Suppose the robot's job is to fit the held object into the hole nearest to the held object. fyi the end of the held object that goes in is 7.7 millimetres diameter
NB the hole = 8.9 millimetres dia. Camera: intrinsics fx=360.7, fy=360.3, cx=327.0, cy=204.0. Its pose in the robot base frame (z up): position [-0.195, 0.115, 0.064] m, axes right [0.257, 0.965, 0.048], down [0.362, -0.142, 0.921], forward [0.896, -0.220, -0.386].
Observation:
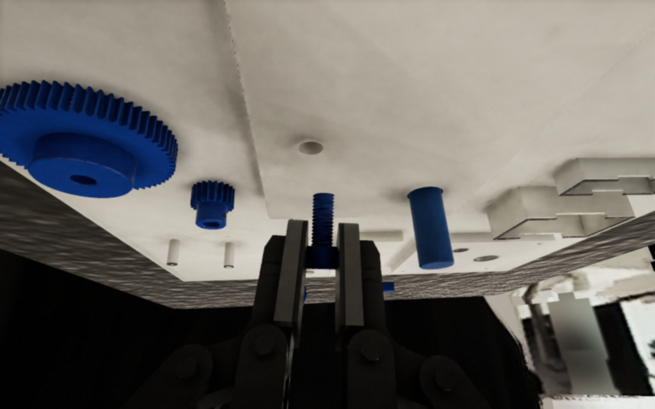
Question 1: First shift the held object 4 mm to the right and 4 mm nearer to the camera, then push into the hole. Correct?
Not yet. That move goes the wrong way. Swing the held object's back end 4.3° to the right and 12.9° nearer to the camera, pivoting on its leading end. Shift the held object 4 mm to the left and 4 mm nearer to the camera. Then slide it straight in.
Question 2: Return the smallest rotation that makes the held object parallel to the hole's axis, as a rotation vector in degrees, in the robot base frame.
[-8, -11, 0]
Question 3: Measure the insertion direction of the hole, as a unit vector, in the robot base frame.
[0.00, 0.00, -1.00]
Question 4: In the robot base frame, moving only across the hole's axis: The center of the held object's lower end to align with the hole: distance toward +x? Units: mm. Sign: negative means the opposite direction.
-5
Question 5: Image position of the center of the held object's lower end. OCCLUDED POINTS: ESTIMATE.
[323, 194]
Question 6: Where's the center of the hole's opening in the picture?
[310, 148]
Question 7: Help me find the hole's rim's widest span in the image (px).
24
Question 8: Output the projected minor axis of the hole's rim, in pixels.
13
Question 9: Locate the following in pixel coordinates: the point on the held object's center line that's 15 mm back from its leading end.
[322, 236]
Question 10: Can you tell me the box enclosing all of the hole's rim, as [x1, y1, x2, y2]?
[298, 142, 322, 155]
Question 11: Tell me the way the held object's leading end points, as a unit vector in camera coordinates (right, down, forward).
[0.03, -0.98, 0.17]
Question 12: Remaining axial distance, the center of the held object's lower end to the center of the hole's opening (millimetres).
17 mm
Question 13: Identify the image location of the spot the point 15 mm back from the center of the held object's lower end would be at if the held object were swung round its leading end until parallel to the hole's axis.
[325, 234]
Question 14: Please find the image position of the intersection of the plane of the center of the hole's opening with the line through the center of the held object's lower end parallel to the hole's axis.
[321, 154]
